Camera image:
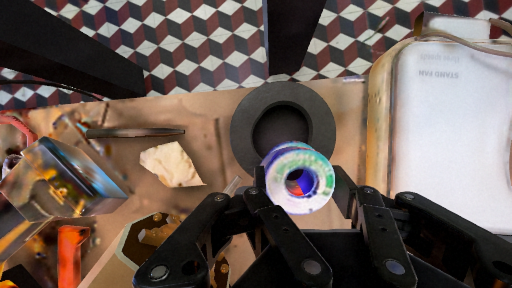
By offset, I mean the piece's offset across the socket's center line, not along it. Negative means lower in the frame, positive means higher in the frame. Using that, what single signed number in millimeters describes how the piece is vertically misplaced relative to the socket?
-35.0 mm
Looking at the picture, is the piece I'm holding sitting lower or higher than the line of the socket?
lower
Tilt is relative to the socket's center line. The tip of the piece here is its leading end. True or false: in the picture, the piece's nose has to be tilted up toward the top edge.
False
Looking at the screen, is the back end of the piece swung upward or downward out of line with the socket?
downward
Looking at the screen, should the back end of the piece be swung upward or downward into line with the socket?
upward
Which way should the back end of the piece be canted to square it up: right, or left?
It should be canted left.
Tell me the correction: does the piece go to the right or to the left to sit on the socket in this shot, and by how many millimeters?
To the left, 5.9 millimeters
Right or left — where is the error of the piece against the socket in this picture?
Right
